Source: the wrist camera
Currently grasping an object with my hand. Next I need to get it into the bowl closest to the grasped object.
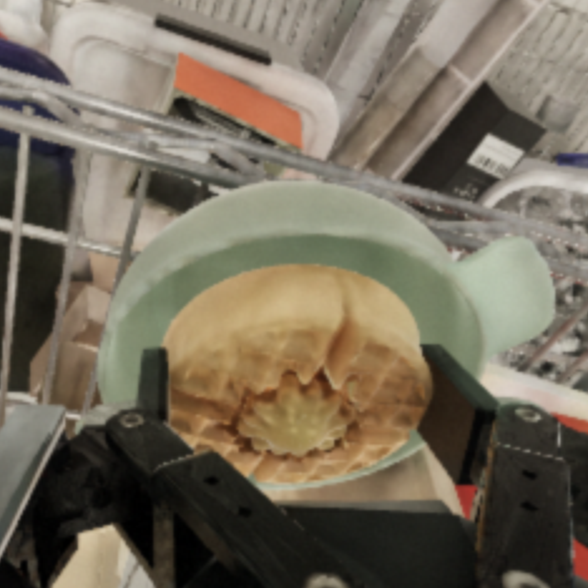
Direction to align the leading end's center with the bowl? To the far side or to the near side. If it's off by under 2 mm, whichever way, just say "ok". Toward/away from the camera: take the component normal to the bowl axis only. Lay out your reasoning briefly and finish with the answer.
Leading end at x=285, y=357, bowl at x=285, y=388
Gap along the axis ≈ 1.9 mm
Pushed straight in, it lands at x=285, y=353
Its miss has a component of 34.6 px to the near side
Scale that way ≈ 2.2 px/mm
Offset = 34.6 / 2.2 = 15.7 mm
Answer: Far side
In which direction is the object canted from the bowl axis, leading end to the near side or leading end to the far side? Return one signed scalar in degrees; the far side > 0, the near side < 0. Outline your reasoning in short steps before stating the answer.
Leading end at x=285, y=357
30 mm back along its center line: x=296, y=442
If it were straight, that would be at x=296, y=441
The difference has a component of 0.9 px to the far side
At about 2.26 px/mm, that's 0.9 / 2.26 = 0.4 mm
Its tail end leans asin(0.4 / 30) = 1° that way, so its leading end points to the near side
Answer: -1
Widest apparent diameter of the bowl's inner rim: 376 px
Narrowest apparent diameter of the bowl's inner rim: 245 px
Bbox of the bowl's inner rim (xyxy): [105, 236, 478, 484]
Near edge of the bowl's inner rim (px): x=265, y=237
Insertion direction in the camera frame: [0.02, -0.73, 0.69]
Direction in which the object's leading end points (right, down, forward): [0.02, -0.74, 0.68]
